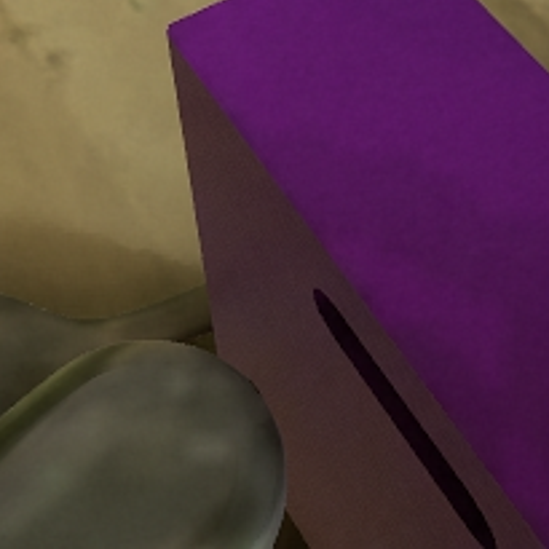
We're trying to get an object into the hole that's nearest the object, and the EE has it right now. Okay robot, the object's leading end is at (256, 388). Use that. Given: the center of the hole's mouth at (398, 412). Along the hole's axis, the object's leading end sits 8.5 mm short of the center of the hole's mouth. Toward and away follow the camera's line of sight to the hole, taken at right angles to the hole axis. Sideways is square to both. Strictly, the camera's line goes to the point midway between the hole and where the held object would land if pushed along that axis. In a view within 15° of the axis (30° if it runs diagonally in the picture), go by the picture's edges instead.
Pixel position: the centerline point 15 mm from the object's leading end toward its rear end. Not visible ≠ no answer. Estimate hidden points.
(122, 491)
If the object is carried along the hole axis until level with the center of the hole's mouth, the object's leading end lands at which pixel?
(339, 347)
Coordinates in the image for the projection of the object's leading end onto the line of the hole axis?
(309, 456)
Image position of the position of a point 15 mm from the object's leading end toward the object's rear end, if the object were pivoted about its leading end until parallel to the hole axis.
(105, 462)
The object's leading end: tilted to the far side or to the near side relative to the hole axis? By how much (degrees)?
6.3 degrees to the near side
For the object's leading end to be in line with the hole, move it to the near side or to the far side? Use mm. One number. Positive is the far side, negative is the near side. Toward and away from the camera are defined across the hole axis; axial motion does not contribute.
-6.9
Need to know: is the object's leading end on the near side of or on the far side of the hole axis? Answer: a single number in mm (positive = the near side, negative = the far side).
-6.9
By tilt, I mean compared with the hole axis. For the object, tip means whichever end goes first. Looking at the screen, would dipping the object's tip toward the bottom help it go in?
Yes
